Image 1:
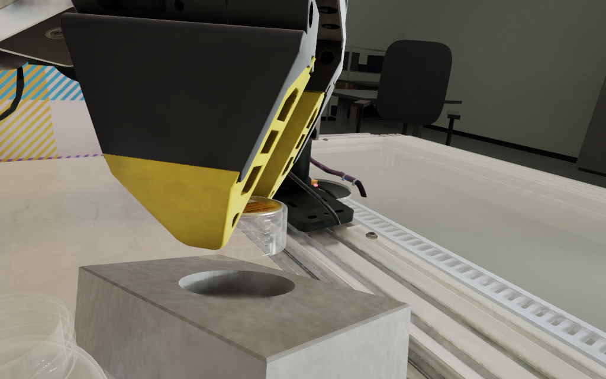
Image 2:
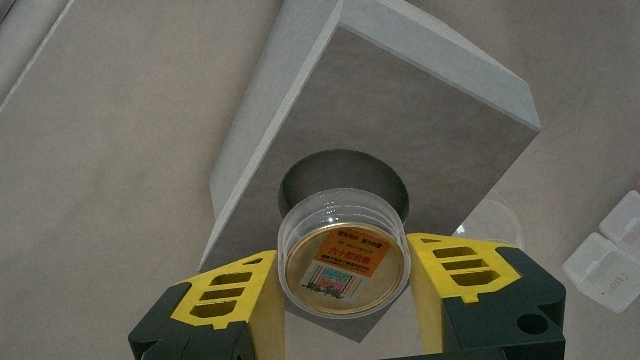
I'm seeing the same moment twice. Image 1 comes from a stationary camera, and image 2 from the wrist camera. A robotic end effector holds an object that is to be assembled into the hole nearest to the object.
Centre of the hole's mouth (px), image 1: (238, 282)
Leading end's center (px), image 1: (234, 242)
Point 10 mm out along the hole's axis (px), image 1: (240, 255)
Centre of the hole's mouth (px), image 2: (342, 205)
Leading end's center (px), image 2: (340, 240)
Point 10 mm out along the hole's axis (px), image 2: (340, 224)
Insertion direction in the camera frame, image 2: [0.11, -0.57, 0.82]
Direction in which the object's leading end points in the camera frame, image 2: [-0.06, -0.54, 0.84]
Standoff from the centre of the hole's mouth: 14.5 mm
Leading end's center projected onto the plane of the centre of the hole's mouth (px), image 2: (344, 211)
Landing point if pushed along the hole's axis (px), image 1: (231, 281)
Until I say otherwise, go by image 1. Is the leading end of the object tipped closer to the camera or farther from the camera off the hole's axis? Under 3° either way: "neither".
Farther
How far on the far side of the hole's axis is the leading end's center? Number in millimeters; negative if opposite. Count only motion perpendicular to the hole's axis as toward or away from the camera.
0.4
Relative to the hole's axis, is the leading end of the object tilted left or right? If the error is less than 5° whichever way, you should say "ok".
ok
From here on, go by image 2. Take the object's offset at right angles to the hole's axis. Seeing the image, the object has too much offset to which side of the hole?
The right
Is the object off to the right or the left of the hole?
It's off to the right.
